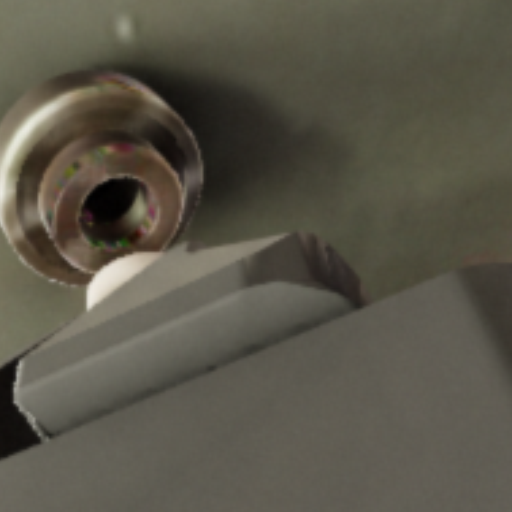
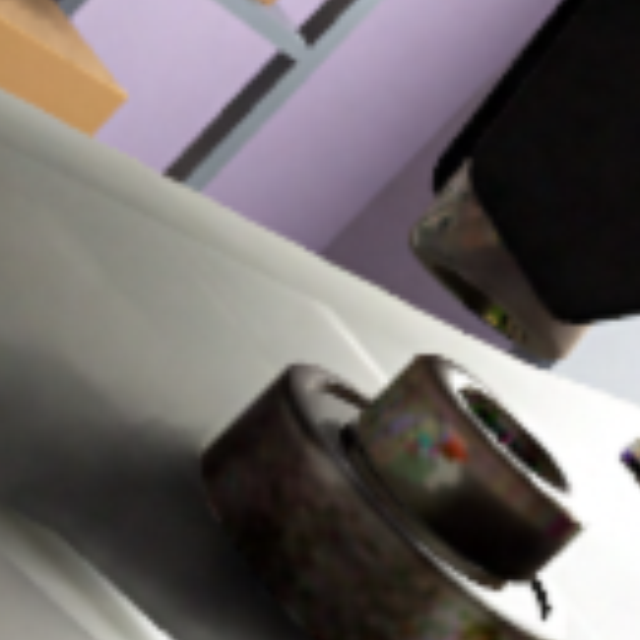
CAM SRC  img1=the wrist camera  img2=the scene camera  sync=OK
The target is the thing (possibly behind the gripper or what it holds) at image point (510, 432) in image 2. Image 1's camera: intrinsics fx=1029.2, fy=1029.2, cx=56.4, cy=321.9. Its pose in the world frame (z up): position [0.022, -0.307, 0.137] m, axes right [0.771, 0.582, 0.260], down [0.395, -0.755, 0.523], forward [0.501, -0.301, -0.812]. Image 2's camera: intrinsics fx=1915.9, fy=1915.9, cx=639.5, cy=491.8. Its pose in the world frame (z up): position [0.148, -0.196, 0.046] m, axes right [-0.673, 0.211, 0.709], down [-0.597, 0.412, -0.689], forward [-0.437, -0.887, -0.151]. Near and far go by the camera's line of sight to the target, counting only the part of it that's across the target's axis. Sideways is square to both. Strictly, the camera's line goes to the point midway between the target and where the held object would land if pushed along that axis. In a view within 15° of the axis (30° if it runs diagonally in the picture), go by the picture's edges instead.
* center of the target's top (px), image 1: (119, 216)
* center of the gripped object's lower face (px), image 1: (144, 290)
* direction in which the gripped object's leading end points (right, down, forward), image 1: [-0.07, -0.73, 0.68]
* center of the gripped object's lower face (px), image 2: (481, 303)
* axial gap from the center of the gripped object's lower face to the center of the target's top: 5.2 mm
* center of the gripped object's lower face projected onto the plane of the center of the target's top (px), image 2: (435, 349)
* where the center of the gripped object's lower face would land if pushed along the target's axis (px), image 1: (132, 271)
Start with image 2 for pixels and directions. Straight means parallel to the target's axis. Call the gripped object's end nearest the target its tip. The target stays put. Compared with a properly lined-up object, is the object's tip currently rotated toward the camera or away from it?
The tip is rotated 17° toward the camera.
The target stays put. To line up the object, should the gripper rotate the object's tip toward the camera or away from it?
Rotate the tip 17° away from the camera.
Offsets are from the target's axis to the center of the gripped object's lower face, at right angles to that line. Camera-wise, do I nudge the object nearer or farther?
nearer
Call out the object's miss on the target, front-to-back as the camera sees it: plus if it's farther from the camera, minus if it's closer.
+2.9 mm
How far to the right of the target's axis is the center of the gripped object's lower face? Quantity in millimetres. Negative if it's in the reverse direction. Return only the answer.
-8.8
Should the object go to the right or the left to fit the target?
It should go to the right.
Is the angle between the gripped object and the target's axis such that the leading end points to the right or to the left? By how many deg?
right, 6°
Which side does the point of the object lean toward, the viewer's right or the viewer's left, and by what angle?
The viewer's right, 6°
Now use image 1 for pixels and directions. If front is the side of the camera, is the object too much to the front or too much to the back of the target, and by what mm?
Too much to the back, 8.8 mm.
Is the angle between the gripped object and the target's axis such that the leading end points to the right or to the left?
right
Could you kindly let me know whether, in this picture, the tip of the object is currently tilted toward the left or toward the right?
The tip is tilted toward the right.
